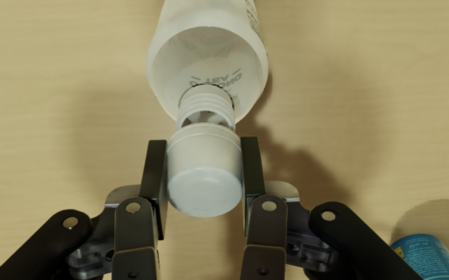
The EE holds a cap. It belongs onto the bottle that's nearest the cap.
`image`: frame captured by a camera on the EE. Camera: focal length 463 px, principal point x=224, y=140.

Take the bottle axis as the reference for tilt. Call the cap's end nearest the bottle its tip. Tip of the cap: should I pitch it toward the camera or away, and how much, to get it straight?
Away, 8°
